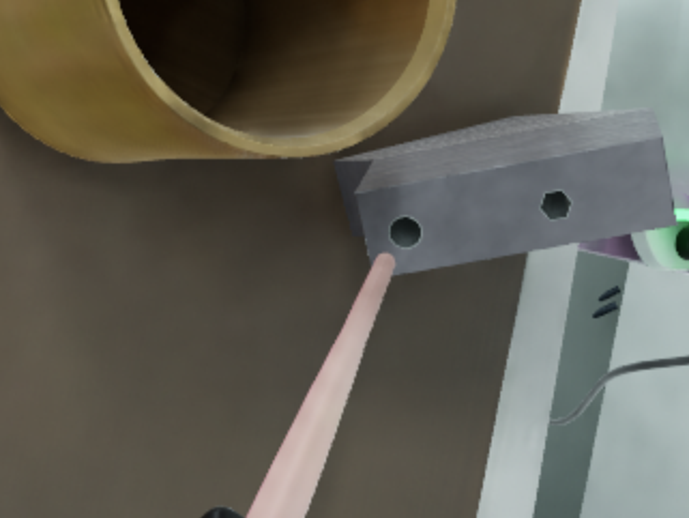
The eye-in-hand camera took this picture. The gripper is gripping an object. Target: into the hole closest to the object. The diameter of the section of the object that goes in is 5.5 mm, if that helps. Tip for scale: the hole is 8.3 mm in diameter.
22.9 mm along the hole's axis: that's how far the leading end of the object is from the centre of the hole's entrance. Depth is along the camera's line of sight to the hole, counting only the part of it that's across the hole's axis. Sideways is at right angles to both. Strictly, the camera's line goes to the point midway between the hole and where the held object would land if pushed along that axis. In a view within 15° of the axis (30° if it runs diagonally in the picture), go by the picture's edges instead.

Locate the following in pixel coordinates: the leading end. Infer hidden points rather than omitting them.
(385, 261)

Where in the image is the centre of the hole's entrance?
(405, 232)

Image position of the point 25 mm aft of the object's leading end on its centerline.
(374, 288)

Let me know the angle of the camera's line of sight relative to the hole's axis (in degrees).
15.4

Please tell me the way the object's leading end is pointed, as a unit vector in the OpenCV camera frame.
[0.07, -0.27, 0.96]

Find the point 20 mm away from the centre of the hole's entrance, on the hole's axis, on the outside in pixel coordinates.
(397, 252)

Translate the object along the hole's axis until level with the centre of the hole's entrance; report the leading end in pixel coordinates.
(395, 238)

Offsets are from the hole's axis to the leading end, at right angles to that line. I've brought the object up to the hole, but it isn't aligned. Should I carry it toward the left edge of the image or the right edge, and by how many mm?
The right edge, 2 mm

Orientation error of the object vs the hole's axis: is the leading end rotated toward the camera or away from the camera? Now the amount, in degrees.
0.9 degrees away

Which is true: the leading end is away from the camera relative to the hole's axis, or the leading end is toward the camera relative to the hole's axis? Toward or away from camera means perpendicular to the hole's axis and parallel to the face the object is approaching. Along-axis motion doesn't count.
away

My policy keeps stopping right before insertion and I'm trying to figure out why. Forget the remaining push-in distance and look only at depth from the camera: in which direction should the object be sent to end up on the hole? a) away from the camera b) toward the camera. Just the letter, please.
b

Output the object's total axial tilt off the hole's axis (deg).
0.9
